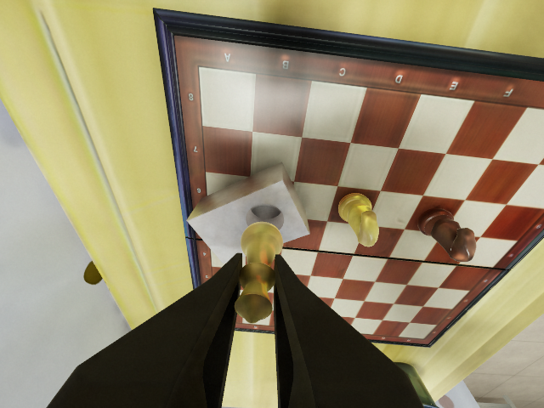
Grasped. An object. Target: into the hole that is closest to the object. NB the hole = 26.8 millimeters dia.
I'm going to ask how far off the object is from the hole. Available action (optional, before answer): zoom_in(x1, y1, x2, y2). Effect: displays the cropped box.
zoom_in(140, 120, 380, 360)
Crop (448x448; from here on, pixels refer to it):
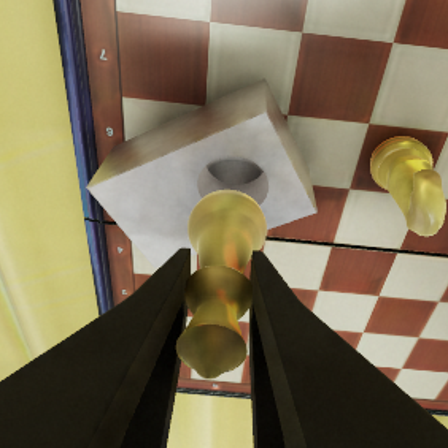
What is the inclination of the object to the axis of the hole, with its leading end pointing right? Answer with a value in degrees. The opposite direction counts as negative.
1
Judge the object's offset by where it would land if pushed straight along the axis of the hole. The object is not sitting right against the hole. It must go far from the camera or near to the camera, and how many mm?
Near to the camera, by 2 mm.
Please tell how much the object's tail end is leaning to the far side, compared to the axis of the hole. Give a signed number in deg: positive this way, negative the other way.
-6
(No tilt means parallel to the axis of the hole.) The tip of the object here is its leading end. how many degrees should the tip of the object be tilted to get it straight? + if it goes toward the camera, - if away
+6°
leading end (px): (228, 220)
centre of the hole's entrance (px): (233, 186)
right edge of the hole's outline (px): (268, 190)
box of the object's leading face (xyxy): [192, 188, 264, 248]
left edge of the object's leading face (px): (192, 216)
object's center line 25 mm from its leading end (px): (221, 270)
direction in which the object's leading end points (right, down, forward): [0.03, -0.42, 0.91]
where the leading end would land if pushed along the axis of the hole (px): (231, 190)
